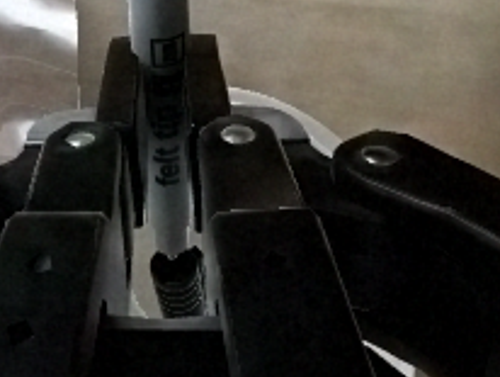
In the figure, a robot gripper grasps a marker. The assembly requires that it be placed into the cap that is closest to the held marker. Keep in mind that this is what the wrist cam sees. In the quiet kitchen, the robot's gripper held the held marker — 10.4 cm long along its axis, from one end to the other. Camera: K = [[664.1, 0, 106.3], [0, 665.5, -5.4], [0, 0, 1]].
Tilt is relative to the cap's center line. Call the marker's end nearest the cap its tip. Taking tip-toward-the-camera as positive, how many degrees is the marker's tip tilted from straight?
-2 degrees
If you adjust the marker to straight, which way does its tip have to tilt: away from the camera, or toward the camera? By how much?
Toward the camera, 2 degrees
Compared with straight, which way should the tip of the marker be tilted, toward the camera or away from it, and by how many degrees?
Toward the camera, 2°
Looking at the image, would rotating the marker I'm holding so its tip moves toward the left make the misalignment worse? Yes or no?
Yes
